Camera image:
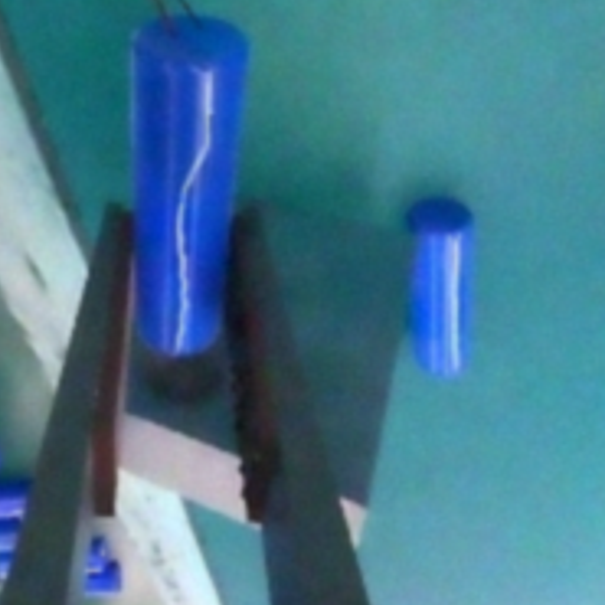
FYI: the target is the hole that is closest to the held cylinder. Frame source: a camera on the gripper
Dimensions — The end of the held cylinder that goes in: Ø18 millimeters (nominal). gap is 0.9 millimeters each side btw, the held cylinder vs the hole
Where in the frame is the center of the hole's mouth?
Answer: (182, 364)
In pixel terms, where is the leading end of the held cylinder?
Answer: (177, 323)
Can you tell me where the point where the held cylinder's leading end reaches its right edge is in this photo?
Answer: (219, 323)
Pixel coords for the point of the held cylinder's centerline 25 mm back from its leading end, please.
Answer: (180, 238)
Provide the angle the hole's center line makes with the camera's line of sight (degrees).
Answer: 37
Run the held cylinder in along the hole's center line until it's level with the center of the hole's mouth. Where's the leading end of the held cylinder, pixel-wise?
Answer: (179, 354)
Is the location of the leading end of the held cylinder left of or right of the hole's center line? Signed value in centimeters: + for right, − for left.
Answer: -0.1
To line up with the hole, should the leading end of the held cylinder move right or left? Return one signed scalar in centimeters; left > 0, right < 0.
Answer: -0.1
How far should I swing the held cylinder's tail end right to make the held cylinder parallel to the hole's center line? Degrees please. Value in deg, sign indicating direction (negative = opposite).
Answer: -3
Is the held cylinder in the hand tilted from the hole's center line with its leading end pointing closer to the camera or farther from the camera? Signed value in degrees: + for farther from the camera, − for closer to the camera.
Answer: 1
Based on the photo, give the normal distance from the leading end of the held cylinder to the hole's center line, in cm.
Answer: 0.3
